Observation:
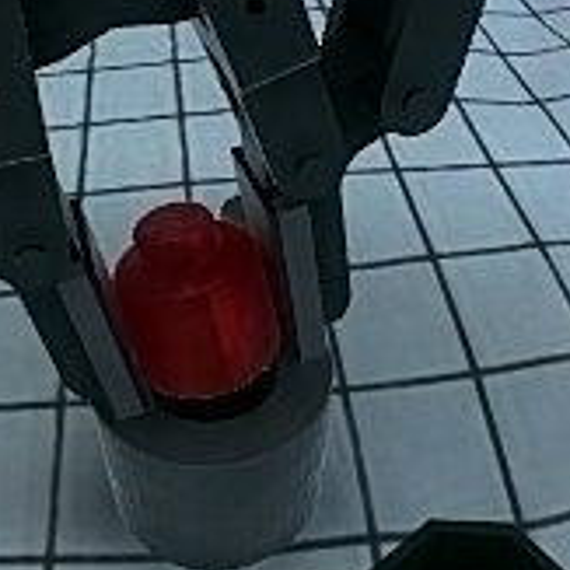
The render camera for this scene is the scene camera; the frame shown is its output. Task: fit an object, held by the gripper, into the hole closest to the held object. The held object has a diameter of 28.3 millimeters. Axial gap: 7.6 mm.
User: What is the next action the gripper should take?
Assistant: Swing the object's rear end 9.9° right and 8.4° towards the camera, pivoting on its leading end. Shift the object 3 mm away from the camera. Then slide it straight in.
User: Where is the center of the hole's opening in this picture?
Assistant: [209, 365]
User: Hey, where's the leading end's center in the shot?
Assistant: [210, 350]
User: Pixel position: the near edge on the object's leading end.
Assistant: [211, 398]
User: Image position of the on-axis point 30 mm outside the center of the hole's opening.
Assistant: [201, 254]
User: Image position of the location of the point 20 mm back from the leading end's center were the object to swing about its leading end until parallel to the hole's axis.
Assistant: [204, 274]
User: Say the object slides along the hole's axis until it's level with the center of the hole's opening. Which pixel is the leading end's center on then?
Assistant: [212, 375]
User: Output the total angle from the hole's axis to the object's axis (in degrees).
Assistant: 12.9
